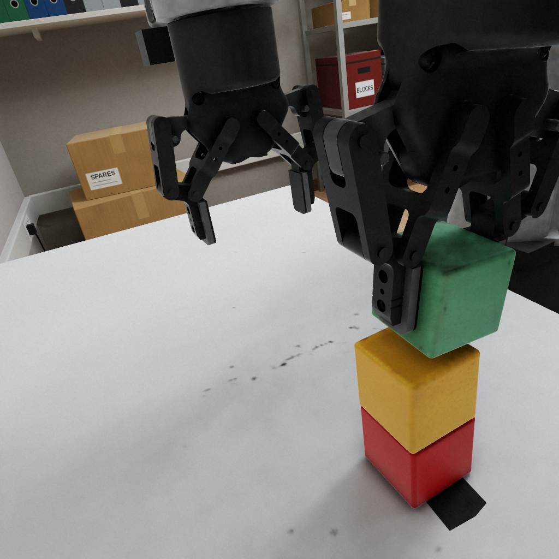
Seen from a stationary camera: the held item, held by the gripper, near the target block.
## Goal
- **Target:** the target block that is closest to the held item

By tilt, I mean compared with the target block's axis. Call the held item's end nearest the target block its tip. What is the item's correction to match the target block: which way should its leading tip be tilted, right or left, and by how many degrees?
Right, 6 degrees
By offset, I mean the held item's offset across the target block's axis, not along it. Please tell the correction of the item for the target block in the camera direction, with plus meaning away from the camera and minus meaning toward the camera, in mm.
-11.1 mm
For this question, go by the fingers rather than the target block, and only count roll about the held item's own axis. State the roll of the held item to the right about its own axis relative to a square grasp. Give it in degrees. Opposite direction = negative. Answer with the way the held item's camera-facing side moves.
-1
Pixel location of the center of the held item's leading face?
(431, 323)
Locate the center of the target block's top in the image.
(414, 345)
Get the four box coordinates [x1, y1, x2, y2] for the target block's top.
[353, 312, 481, 387]
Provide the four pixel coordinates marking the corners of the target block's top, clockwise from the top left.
(353, 341), (416, 312), (481, 349), (411, 387)
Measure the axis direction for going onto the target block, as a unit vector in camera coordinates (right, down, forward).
[0.15, 0.87, 0.46]
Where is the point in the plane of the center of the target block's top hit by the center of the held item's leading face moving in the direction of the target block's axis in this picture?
(431, 334)
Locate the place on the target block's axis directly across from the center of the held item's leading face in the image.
(414, 334)
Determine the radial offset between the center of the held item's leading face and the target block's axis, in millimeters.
14.2 mm
